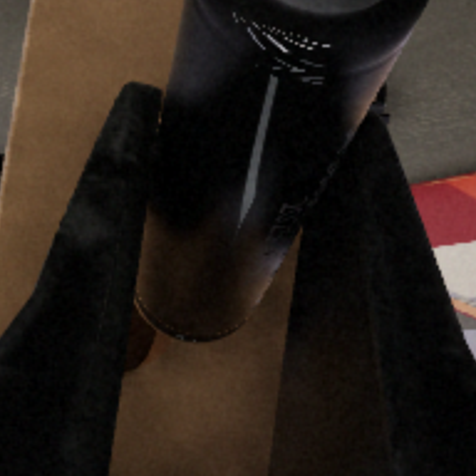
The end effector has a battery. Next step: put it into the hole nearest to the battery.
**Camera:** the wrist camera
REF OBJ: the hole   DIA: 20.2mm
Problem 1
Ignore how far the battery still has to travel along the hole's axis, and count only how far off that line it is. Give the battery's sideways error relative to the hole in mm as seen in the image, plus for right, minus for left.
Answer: +10 mm

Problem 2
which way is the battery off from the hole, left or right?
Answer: right

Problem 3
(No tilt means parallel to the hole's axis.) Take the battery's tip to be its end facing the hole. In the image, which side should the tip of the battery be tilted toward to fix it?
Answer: Left

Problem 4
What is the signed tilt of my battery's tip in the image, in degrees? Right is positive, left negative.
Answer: 8°

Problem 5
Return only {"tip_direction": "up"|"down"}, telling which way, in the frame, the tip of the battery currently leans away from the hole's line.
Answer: {"tip_direction": "down"}

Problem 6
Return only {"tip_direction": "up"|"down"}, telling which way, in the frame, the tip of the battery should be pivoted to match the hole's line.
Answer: {"tip_direction": "up"}

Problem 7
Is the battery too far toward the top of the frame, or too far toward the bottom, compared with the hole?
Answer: Too far toward the top

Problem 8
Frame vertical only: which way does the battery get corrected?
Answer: Toward the bottom
